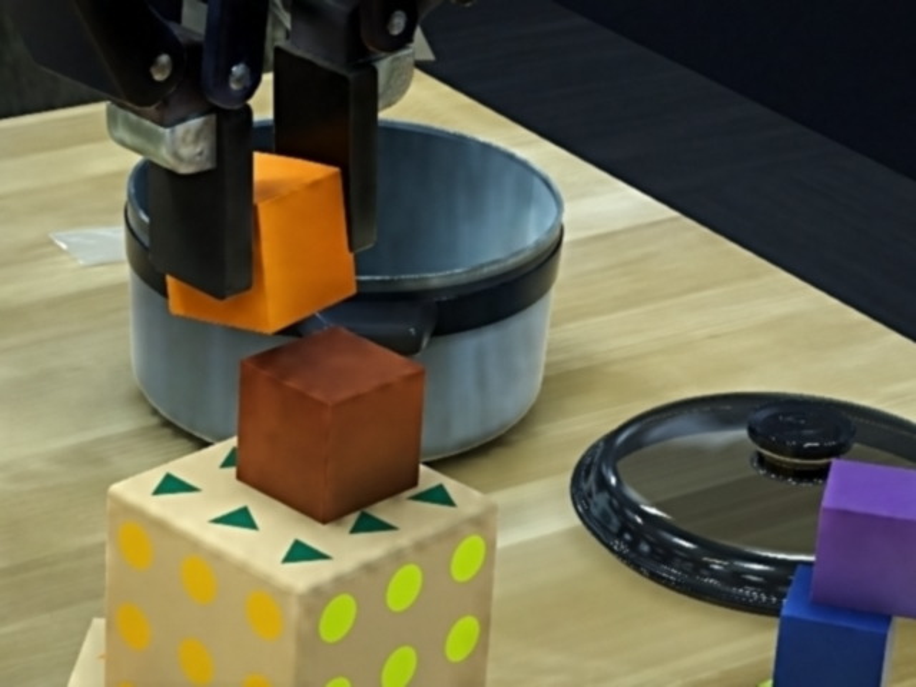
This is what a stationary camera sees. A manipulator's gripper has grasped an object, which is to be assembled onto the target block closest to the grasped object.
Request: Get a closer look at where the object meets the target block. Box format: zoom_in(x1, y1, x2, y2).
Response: zoom_in(0, 40, 490, 530)
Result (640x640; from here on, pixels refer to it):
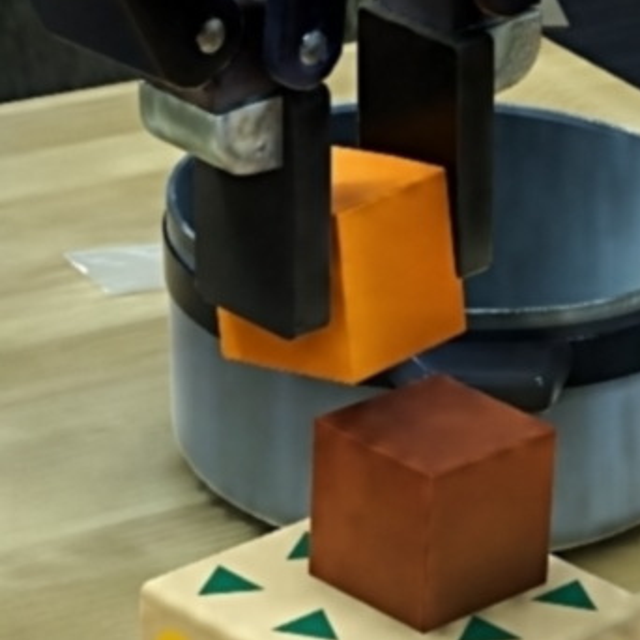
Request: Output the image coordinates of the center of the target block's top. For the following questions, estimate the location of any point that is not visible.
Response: (435, 421)
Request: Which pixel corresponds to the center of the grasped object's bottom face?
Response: (344, 345)
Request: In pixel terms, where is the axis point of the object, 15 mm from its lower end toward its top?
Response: (335, 246)
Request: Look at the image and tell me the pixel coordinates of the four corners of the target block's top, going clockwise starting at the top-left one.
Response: (311, 417), (439, 370), (559, 426), (431, 475)
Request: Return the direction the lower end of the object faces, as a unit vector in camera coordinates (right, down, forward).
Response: [0.07, 0.94, 0.34]
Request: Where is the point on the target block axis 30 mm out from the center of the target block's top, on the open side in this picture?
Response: (444, 229)
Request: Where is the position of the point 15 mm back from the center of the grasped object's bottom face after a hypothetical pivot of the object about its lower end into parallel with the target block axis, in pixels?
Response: (348, 249)
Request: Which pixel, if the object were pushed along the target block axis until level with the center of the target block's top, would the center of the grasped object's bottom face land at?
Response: (342, 397)
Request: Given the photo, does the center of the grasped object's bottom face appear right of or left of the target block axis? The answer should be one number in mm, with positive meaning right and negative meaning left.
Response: -14
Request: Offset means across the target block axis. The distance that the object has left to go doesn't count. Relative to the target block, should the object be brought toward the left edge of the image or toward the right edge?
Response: It should be brought toward the right edge.
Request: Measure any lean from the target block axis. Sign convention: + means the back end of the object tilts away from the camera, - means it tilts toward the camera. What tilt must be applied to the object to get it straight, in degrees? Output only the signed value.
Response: -5
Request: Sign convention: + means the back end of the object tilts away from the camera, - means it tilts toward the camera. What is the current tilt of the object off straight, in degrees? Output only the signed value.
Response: +5
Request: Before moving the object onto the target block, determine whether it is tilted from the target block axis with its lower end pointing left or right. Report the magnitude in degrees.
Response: 7 deg right
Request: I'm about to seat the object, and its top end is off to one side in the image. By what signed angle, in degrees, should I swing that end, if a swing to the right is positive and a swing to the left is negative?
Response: 7°
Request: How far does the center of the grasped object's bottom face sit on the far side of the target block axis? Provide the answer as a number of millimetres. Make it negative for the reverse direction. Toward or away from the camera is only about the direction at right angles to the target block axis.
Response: +7
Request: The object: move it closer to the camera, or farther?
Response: Closer
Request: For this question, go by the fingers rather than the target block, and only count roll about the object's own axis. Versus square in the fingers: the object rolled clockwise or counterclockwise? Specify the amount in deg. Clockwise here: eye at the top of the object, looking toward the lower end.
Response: 7 deg counterclockwise
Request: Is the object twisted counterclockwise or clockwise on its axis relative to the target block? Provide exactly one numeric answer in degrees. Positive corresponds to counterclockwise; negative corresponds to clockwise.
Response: +6
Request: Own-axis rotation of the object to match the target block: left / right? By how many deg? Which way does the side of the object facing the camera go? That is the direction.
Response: 6 deg left
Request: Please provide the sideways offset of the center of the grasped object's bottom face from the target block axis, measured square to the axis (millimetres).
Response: 15
